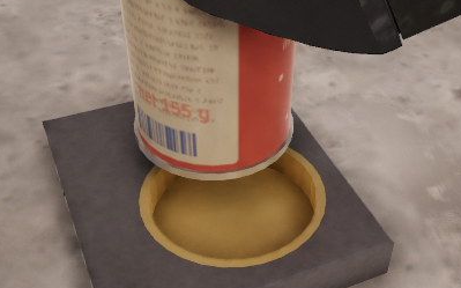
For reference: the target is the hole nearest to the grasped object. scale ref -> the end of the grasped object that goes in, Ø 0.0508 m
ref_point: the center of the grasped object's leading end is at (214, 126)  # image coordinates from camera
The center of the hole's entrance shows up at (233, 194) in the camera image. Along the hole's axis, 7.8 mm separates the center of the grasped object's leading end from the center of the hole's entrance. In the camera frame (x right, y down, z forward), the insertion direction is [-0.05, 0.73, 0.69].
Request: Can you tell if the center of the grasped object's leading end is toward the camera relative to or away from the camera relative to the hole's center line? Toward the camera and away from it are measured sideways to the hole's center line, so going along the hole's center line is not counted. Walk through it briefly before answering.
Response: Leading end at (214, 126), hole at (233, 194)
Gap along the axis ≈ 7.8 mm
Pushed straight in, it lands at (215, 144)
Its miss has a component of 49.8 px away from the camera
Scale that way ≈ 2.12 px/mm
Offset = 49.8 / 2.12 = 23.5 mm
Answer: away
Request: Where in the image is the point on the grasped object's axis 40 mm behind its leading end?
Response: (211, 16)
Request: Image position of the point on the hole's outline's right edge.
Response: (316, 191)
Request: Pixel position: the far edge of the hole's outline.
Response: (231, 139)
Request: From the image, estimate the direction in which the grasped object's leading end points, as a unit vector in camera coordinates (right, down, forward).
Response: [-0.06, 0.72, 0.69]
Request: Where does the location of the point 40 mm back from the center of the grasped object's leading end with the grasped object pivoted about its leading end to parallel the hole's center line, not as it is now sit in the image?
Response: (209, 16)
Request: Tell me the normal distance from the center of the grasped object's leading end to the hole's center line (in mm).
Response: 24.1 mm
